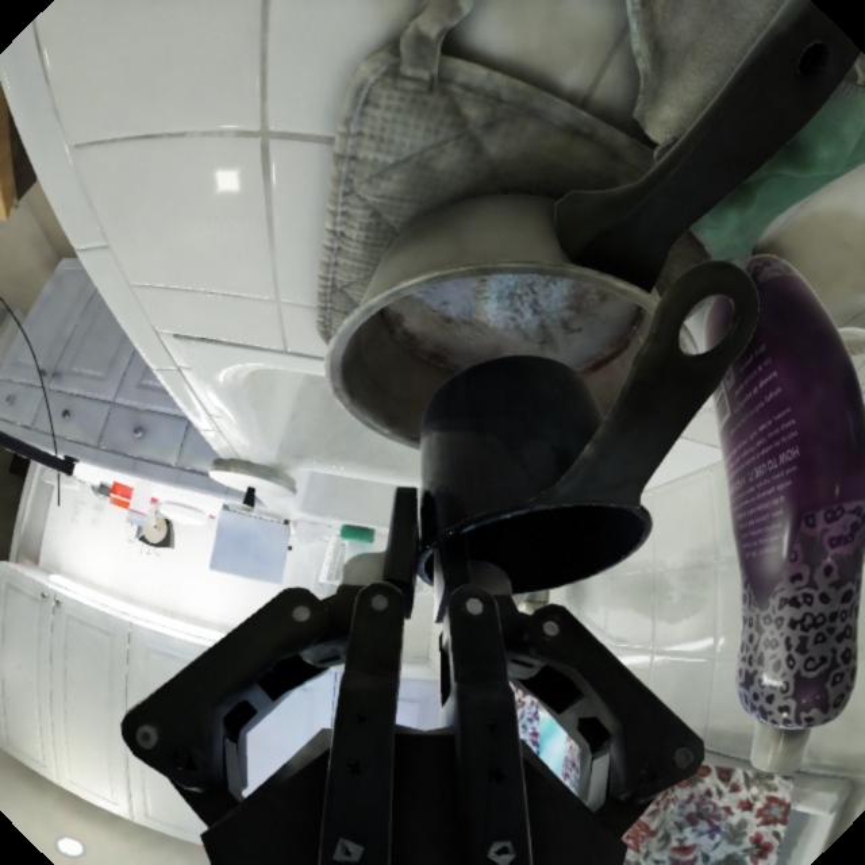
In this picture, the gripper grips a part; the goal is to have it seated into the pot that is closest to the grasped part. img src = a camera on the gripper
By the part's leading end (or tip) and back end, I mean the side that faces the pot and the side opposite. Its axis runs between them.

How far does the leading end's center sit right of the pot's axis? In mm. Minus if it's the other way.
-2.6
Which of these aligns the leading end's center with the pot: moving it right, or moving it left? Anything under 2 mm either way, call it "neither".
right
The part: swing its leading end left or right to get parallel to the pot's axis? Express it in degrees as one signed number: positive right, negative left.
+11
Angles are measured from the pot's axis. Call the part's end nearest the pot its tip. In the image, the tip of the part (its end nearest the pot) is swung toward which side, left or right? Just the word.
left
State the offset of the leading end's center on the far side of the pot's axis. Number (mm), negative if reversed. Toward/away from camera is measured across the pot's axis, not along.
-10.0
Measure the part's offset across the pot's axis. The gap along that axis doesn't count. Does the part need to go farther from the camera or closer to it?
Farther from the camera, by 10.0 mm.
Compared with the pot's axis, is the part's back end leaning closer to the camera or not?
yes
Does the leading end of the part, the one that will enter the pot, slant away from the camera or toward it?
away
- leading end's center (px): [508, 418]
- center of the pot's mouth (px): [514, 402]
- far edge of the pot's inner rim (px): [512, 460]
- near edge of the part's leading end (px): [502, 353]
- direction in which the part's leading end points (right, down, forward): [-0.04, -0.77, 0.64]
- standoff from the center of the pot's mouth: 12.7 mm
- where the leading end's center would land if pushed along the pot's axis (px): [508, 390]
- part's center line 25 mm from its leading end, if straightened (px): [506, 478]
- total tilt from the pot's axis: 19°
